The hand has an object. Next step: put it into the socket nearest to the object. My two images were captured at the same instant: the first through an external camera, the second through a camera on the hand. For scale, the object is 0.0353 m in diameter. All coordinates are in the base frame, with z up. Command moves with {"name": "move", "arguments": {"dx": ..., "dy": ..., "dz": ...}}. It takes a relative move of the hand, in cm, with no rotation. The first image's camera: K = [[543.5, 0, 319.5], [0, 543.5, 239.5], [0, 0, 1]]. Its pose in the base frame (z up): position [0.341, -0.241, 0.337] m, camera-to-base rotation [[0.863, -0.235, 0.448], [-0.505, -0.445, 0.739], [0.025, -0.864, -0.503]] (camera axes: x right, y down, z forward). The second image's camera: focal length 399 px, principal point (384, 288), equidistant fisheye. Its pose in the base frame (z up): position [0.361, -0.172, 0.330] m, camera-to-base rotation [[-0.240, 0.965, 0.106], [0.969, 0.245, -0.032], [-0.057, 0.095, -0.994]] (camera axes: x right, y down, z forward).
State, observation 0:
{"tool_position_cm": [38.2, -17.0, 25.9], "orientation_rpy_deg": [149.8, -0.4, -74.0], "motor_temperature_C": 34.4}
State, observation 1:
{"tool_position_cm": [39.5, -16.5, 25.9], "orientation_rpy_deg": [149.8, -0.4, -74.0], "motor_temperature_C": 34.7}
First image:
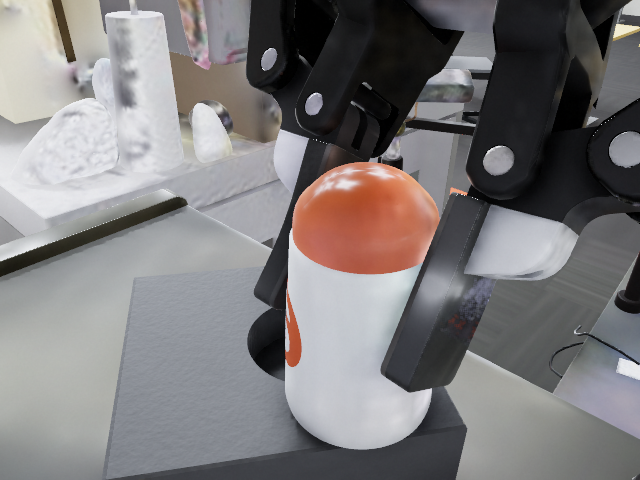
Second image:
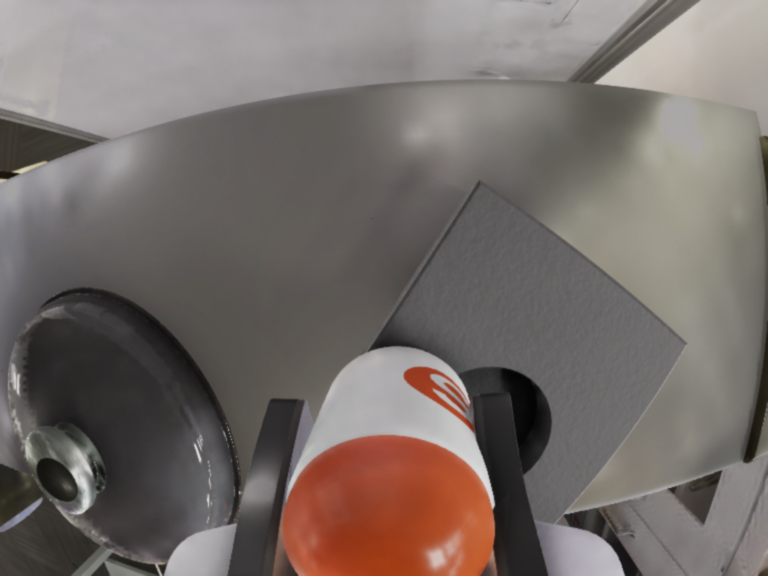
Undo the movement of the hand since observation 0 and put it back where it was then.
{"name": "move", "arguments": {"dx": -1.3, "dy": -0.5, "dz": 0.0}}
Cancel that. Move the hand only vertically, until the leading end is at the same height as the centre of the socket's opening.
{"name": "move", "arguments": {"dx": 0.0, "dy": 0.0, "dz": -0.1}}
